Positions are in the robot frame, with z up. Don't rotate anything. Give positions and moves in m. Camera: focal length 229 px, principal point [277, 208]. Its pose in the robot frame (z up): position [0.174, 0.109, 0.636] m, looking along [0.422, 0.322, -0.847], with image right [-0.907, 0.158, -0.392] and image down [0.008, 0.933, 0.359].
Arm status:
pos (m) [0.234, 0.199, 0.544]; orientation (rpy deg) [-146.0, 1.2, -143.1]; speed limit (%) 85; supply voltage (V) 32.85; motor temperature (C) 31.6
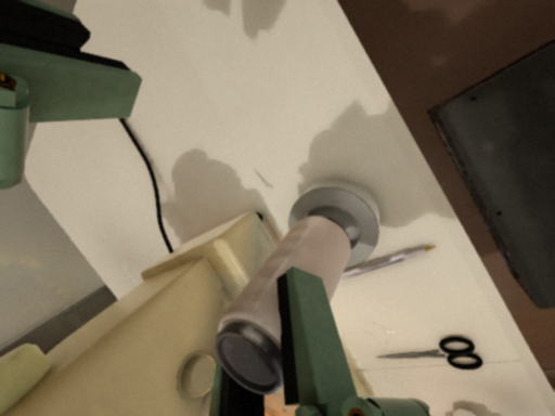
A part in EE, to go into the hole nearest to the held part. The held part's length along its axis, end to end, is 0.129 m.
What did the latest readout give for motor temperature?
31.6 C
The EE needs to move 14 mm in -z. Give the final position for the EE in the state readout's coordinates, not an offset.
[0.234, 0.199, 0.530]
